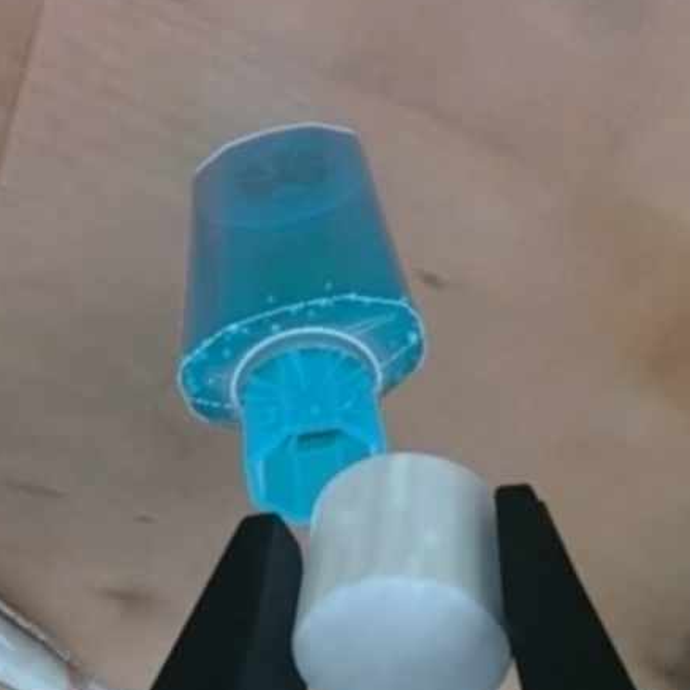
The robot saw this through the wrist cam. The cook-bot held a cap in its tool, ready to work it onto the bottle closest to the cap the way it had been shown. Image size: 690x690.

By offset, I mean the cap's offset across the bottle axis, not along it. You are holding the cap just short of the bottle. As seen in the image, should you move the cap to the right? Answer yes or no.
No
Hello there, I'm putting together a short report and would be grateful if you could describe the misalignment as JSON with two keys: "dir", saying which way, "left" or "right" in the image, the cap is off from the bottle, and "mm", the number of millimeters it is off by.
{"dir": "right", "mm": 9.6}
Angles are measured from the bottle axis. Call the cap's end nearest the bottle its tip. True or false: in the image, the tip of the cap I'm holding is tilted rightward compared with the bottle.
True
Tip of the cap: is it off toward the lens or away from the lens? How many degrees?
Away from the lens, 7°
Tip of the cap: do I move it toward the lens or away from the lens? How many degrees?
Toward the lens, 7°
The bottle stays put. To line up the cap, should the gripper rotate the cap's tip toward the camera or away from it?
Rotate the tip 7° toward the camera.
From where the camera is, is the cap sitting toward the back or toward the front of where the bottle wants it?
back
